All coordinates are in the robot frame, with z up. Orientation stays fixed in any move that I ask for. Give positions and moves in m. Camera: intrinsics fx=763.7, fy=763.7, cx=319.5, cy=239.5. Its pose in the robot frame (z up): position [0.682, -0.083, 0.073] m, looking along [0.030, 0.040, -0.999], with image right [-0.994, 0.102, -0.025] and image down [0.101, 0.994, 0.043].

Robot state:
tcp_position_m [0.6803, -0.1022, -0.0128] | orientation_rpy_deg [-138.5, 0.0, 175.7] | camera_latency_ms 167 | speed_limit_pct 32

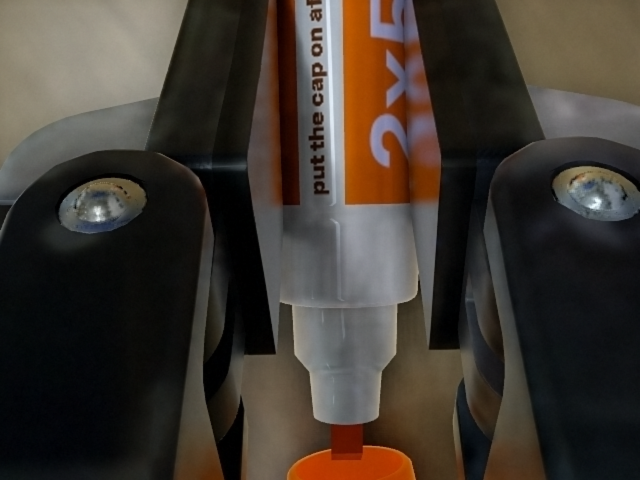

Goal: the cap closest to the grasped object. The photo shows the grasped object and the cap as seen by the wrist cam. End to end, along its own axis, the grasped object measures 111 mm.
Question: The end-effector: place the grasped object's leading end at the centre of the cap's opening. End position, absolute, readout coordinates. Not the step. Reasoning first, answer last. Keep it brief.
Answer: Now at [0.6803, -0.1022, -0.0128]
Move by [-0.0002, 0.0019, -0.0052]
x: 0.6803 - 0.0002 = 0.6801
y: -0.1022 + 0.0019 = -0.1003
z: -0.0128 - 0.0052 = -0.0180
Final answer: [0.6801, -0.1003, -0.0180]
